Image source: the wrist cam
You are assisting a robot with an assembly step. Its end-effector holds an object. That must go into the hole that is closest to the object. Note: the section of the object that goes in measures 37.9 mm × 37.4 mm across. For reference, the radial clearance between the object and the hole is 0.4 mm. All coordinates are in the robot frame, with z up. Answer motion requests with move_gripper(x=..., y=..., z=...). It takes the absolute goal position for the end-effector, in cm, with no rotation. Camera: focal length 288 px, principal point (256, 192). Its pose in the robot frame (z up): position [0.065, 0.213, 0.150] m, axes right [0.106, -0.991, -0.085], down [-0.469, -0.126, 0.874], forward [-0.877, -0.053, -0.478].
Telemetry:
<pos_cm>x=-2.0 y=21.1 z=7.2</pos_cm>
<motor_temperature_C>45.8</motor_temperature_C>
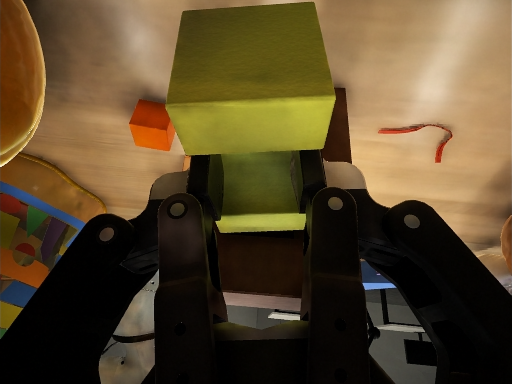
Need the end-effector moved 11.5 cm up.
move_gripper(x=-2.0, y=21.1, z=18.7)
